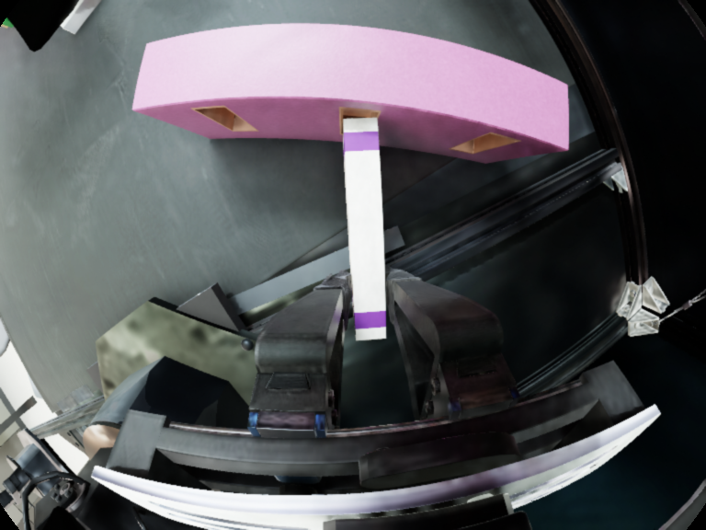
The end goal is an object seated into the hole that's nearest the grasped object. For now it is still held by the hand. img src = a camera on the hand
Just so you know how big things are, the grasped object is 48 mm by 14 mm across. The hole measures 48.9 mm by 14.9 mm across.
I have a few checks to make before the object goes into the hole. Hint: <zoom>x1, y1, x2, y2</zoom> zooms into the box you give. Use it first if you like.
<zoom>220, 60, 530, 370</zoom>
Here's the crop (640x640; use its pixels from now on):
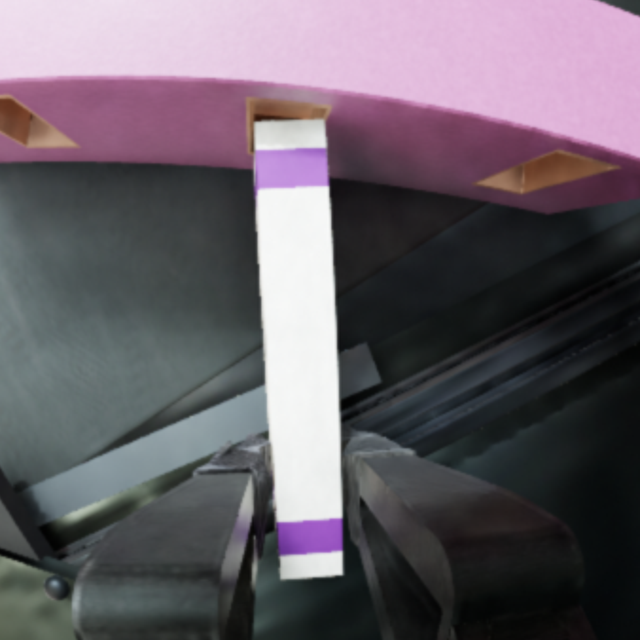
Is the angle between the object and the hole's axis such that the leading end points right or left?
Left
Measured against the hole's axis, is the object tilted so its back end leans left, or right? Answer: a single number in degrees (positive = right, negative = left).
8
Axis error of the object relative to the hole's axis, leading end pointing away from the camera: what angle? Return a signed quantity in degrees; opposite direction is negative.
0
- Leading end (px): (283, 146)
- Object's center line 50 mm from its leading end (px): (295, 355)
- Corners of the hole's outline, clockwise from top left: (249, 100), (327, 108), (305, 157), (250, 152)
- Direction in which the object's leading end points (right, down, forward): [-0.06, -0.97, -0.23]
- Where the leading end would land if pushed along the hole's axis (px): (284, 136)
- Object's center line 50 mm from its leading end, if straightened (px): (264, 354)
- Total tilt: 8 degrees
